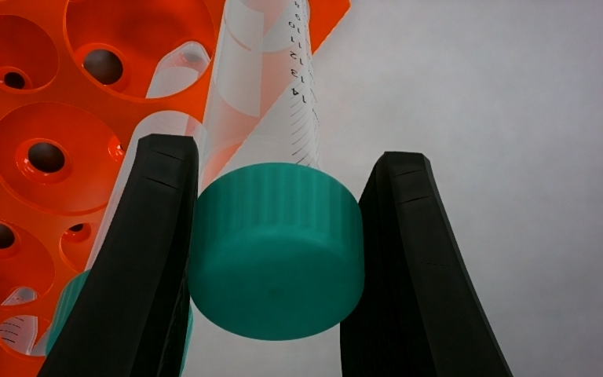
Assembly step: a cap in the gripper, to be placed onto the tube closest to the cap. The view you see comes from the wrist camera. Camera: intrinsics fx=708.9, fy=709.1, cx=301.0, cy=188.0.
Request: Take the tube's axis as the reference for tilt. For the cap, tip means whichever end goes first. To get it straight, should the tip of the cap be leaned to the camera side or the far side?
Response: Lean it 8° to the far side.
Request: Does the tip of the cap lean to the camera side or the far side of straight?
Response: It leans to the camera side, by 8°.
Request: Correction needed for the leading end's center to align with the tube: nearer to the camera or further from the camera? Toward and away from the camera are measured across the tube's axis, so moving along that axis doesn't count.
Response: nearer
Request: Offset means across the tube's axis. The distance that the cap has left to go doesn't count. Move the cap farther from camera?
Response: No
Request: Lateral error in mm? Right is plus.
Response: 2.3 mm
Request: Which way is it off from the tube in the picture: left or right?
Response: Right
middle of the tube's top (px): (258, 192)
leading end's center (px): (276, 225)
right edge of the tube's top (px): (326, 193)
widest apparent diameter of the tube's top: 134 px
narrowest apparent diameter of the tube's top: 110 px
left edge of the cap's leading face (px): (190, 224)
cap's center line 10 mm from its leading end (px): (276, 288)
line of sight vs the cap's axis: 46°
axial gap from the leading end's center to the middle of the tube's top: 2.9 mm
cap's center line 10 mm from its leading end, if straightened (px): (277, 279)
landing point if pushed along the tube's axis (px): (276, 211)
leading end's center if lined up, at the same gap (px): (258, 206)
